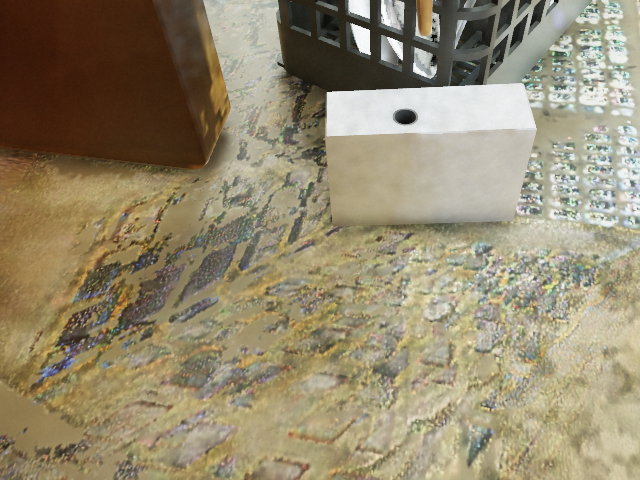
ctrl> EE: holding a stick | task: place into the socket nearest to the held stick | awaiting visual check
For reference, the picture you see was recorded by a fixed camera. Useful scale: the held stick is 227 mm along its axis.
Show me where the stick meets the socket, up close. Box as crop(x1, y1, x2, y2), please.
crop(350, 20, 500, 170)
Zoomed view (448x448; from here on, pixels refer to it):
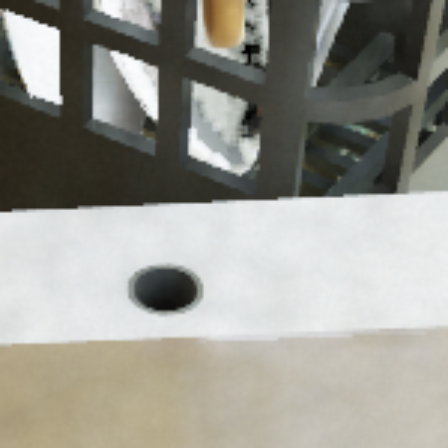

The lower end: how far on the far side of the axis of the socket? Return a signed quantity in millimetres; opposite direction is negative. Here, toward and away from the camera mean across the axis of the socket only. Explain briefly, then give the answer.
Lower end at [224, 37], socket at [165, 289]
Gap along the axis ≈ 28.2 mm
Pushed straight in, it lands at [206, 302]
Its miss has a component of 11.8 px closer to the camera
Scale that way ≈ 7.22 px/mm
Offset = 11.8 / 7.22 = 1.6 mm
=> -1.6

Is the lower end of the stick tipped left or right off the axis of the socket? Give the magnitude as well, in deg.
5° right

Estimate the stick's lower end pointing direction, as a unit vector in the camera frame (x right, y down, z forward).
[0.15, 0.63, 0.76]

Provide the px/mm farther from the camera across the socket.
7.2
